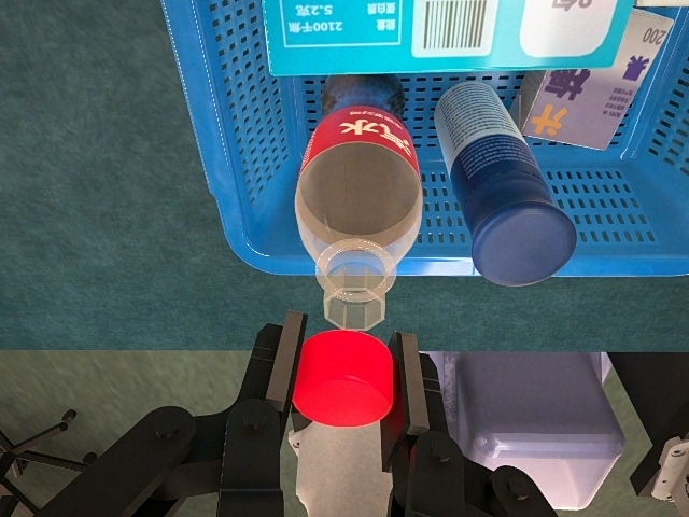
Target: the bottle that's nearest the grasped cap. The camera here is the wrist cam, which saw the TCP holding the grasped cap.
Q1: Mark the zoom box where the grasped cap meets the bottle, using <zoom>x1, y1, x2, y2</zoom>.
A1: <zoom>240, 180, 490, 430</zoom>
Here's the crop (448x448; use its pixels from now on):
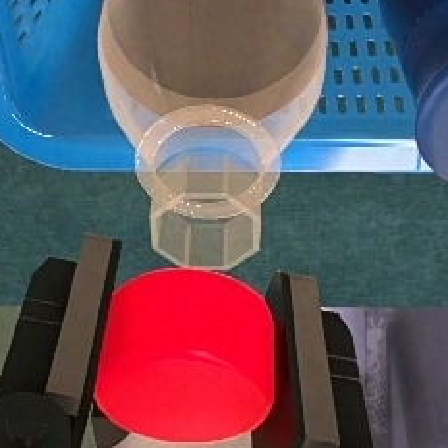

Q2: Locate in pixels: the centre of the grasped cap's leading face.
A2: [188, 316]

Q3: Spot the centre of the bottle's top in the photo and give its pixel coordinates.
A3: [205, 233]

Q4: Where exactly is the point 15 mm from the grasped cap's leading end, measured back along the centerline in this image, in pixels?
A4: [183, 394]

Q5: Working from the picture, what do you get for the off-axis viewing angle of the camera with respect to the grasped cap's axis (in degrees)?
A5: 55 degrees

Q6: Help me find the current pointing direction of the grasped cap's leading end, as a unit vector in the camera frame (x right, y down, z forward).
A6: [0.06, -0.68, 0.73]

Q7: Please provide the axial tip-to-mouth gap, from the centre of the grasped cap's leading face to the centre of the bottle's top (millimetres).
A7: 27.3 mm

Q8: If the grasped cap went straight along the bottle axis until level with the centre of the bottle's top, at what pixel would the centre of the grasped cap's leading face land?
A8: [194, 208]

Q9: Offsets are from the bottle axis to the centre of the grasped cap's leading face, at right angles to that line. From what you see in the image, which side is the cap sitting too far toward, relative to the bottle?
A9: The left

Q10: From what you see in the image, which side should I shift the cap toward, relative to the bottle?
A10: The right

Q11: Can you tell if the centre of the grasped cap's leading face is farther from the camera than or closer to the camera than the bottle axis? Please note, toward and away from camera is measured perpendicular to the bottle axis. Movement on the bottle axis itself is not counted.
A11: Closer

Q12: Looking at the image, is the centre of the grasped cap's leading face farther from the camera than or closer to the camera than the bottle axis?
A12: Closer

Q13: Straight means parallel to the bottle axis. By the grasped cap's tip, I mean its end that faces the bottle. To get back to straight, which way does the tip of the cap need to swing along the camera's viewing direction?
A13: Away from the camera
